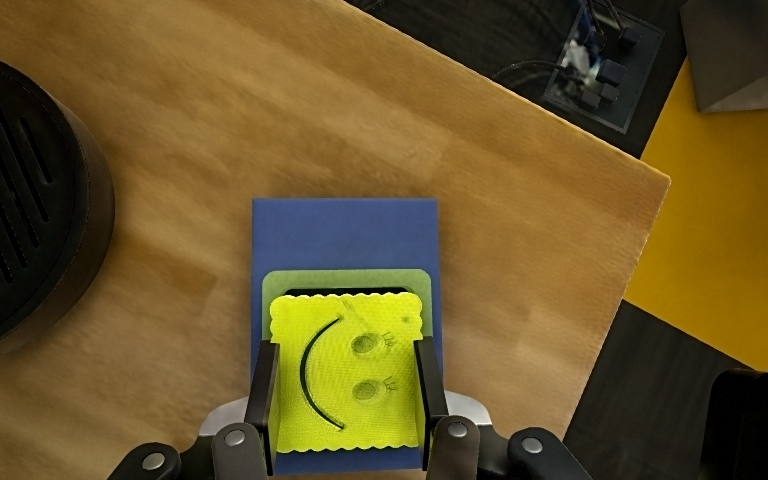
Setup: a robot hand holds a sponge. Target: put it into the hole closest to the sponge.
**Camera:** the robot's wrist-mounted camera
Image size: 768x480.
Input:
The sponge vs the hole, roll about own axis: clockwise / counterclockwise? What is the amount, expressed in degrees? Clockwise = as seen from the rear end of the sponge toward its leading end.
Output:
counterclockwise, 1°
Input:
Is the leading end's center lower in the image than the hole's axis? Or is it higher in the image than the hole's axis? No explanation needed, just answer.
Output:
lower
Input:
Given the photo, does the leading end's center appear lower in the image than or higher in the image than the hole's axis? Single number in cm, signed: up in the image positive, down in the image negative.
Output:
-0.22
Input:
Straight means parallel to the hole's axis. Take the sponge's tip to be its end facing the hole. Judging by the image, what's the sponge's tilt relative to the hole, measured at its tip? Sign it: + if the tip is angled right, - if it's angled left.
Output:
2°
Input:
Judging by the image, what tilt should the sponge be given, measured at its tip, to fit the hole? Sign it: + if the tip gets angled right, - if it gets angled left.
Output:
-2°
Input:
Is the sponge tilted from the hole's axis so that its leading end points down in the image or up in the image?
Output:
up
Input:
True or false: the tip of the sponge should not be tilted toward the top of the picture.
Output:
True
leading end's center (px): x=348, y=362
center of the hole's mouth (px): x=348, y=355
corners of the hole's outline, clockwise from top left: x=279, y=287, x=414, y=285, x=418, y=423, x=278, y=429
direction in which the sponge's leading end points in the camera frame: [-0.06, 0.07, 1.00]
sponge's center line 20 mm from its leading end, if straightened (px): x=350, y=367
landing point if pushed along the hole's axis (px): x=347, y=361
